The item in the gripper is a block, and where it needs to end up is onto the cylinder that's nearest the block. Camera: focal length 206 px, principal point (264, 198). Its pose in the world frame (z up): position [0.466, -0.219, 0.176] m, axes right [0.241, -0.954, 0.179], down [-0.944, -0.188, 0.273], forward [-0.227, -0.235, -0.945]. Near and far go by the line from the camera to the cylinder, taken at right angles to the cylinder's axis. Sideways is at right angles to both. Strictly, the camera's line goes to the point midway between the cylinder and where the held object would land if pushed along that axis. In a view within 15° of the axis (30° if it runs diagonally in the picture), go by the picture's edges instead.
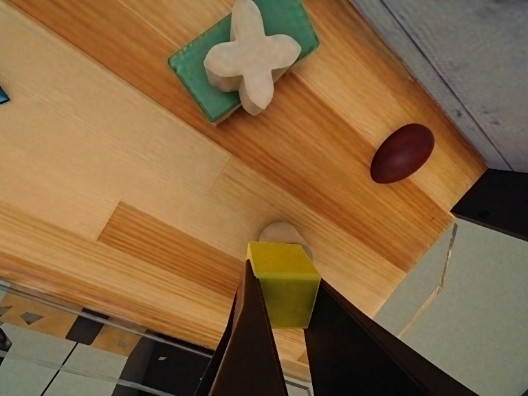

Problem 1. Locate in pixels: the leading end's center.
(270, 265)
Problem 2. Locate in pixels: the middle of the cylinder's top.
(291, 263)
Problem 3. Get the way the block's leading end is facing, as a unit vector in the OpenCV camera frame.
[-0.16, -0.26, 0.95]
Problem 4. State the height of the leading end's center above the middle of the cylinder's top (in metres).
0.0022
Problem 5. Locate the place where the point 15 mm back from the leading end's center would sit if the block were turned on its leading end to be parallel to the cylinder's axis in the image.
(277, 283)
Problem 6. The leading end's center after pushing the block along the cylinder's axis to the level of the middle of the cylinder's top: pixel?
(270, 263)
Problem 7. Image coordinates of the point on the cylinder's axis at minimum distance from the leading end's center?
(292, 266)
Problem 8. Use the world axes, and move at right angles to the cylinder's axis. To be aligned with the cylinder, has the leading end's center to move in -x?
no
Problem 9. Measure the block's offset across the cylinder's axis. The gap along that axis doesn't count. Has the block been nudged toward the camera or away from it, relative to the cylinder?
Toward it
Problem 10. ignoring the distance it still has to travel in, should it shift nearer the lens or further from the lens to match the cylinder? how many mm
further from the lens, 6.4 mm
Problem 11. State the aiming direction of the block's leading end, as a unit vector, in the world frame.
[-0.01, -0.02, -1.00]
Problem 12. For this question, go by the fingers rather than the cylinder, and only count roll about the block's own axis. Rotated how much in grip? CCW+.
+5°
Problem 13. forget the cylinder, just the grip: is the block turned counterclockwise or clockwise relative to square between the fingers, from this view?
counterclockwise
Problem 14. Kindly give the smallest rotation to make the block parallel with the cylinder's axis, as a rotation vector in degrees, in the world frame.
[1, 0, 0]
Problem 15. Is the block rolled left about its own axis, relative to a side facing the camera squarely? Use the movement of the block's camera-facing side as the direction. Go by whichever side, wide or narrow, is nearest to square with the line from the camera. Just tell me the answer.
no
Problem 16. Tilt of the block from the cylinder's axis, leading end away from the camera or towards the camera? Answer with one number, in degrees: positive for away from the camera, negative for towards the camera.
1
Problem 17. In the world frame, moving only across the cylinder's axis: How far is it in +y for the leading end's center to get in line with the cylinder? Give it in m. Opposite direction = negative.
-0.0127
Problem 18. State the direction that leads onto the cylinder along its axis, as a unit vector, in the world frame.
[0.00, 0.00, -1.00]
